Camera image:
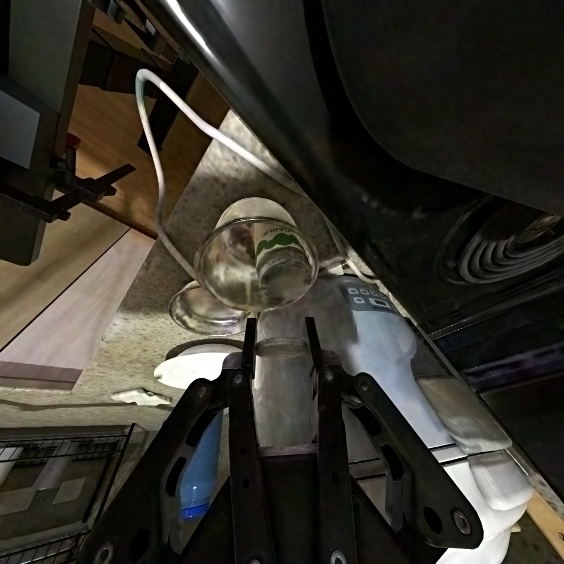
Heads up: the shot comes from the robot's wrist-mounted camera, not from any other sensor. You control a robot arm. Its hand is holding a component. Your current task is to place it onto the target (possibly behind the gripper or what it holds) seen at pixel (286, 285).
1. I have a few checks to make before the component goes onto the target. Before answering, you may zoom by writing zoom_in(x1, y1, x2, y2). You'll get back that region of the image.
zoom_in(210, 220, 360, 370)
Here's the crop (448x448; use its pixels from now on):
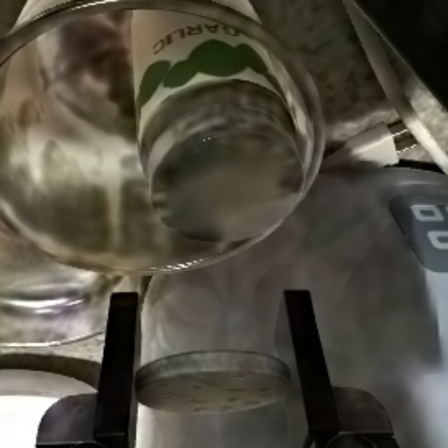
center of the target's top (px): (228, 195)
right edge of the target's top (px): (305, 182)
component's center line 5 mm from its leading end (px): (212, 395)
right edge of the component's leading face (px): (290, 368)
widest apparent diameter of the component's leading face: 157 px
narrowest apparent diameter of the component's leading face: 47 px
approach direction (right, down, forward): [-0.13, -0.69, 0.71]
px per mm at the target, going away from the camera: 2.7
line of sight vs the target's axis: 46 degrees
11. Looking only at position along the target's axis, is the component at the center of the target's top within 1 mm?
no
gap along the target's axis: 34.5 mm
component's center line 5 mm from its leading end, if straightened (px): (214, 394)
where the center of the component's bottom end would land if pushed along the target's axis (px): (197, 263)
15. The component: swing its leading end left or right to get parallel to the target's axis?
left
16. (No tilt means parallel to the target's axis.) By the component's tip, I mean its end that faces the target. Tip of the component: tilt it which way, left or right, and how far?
5° to the left
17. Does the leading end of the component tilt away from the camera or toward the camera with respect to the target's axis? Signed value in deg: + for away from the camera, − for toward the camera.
-9
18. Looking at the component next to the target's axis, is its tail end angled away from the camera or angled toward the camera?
away
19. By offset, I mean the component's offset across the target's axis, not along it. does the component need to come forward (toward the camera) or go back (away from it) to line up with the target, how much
forward, 27.0 mm
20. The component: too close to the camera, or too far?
Too far
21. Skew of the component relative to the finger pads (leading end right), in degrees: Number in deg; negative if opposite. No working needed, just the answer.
-1
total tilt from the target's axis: 10 degrees
